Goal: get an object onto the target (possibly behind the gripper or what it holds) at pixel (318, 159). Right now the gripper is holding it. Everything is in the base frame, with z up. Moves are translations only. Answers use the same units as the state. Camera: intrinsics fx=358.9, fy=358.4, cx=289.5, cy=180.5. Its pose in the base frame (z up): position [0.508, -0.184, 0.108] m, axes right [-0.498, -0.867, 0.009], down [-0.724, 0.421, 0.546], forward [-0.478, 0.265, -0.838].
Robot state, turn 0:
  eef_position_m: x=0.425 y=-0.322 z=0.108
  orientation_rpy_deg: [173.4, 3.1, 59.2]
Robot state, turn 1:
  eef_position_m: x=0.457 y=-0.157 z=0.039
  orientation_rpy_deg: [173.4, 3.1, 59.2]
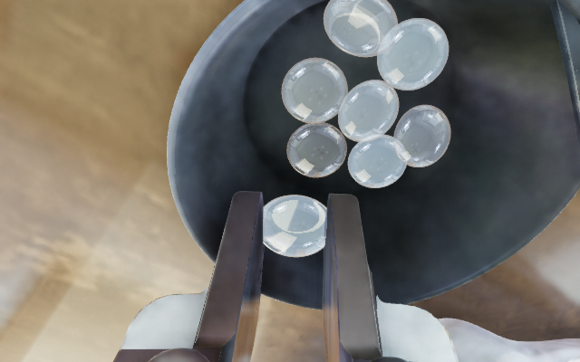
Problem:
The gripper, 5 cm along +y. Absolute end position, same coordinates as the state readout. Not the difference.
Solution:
x=0.457 y=-0.107 z=0.039

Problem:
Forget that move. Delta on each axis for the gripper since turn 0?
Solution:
x=0.032 y=0.165 z=-0.069

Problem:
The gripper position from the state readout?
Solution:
x=0.457 y=-0.157 z=0.039

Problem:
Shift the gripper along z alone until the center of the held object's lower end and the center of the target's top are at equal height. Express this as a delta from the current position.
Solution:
x=0.000 y=0.000 z=-0.024
